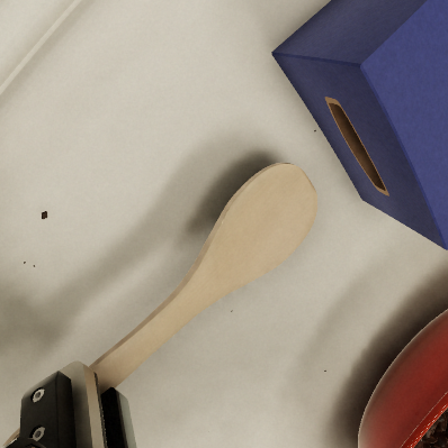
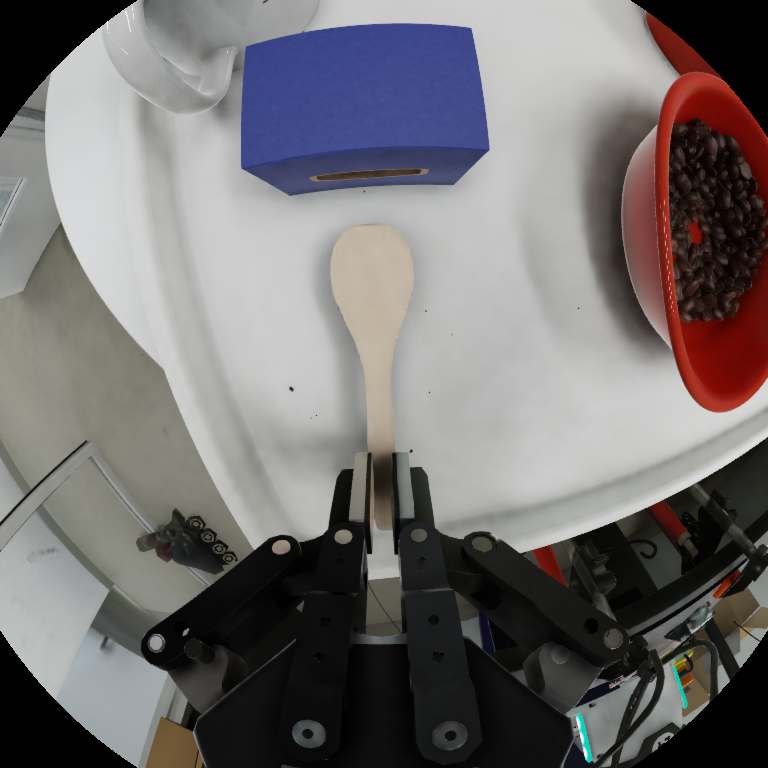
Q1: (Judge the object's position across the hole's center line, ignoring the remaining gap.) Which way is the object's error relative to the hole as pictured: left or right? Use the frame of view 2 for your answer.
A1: Left

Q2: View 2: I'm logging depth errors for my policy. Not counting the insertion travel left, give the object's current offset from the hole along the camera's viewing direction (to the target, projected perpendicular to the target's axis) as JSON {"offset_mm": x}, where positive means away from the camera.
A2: {"offset_mm": 4.6}

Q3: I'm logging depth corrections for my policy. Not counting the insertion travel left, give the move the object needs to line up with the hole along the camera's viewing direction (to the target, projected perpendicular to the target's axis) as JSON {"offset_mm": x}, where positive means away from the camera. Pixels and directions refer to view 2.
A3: {"offset_mm": -4.6}

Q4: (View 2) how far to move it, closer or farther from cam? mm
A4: closer, 4.6 mm

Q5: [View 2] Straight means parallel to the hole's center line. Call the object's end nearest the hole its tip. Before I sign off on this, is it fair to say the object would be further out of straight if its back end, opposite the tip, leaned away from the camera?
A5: No
